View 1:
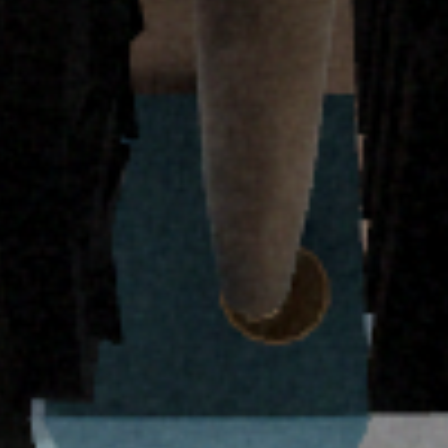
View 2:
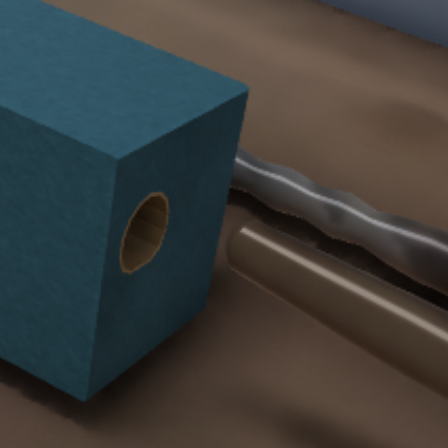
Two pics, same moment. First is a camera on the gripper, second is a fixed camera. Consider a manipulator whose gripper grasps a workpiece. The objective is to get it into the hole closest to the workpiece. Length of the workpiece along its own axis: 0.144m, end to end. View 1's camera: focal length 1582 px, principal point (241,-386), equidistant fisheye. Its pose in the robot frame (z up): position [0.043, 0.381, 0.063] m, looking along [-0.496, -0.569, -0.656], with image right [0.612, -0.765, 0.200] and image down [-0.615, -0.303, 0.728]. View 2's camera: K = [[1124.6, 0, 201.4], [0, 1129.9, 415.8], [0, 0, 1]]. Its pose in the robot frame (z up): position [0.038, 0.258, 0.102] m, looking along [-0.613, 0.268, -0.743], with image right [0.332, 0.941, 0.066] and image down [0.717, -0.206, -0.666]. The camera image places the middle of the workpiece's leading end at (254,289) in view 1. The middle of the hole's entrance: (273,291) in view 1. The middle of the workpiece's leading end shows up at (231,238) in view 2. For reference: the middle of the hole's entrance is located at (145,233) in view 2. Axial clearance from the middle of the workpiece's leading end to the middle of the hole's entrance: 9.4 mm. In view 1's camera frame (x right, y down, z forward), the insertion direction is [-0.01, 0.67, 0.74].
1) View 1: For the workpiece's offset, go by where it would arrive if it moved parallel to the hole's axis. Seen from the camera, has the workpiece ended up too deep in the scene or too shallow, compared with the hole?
Too shallow

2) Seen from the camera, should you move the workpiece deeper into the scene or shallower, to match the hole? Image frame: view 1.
Deeper

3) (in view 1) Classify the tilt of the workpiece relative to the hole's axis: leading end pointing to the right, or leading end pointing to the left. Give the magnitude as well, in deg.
Right, 0.8°

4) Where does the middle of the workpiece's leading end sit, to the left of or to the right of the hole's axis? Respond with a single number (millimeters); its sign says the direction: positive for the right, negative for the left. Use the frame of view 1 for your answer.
-1.6

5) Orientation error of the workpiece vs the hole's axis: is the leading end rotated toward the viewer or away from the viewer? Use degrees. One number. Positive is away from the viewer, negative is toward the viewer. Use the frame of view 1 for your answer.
-4.7

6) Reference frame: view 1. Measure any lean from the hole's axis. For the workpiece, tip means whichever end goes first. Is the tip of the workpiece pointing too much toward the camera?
Yes
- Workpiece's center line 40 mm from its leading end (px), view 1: (261,32)
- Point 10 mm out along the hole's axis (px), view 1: (276,254)
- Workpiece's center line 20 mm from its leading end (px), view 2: (394,327)
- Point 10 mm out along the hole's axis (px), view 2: (222,269)
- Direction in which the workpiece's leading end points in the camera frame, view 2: [-0.83, -0.50, 0.26]
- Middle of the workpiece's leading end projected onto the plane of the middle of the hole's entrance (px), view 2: (158,204)
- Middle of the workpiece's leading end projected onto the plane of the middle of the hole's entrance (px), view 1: (251,322)

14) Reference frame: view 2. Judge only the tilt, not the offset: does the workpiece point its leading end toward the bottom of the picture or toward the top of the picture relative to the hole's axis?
Up
